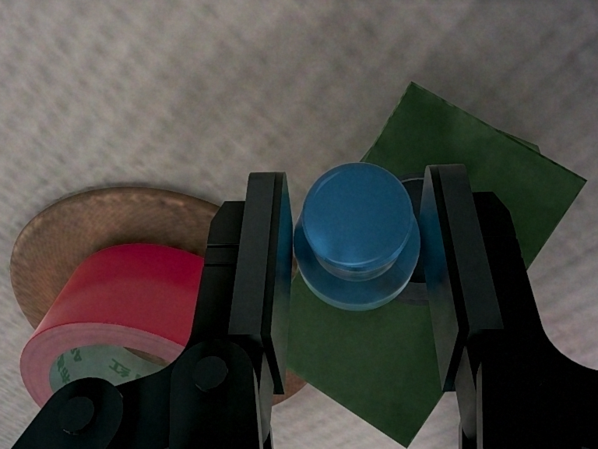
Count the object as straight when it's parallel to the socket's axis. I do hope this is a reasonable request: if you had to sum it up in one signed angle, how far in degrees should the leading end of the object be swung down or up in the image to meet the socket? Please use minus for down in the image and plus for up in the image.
+14°
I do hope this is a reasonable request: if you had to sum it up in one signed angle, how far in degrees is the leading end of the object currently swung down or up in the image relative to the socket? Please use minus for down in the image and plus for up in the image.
-14°
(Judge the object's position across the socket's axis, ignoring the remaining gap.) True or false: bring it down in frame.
False
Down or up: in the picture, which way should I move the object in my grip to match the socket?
up
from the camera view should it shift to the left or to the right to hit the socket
to the right
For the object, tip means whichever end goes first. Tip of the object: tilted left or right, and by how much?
Left by 6°
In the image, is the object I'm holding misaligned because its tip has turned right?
No
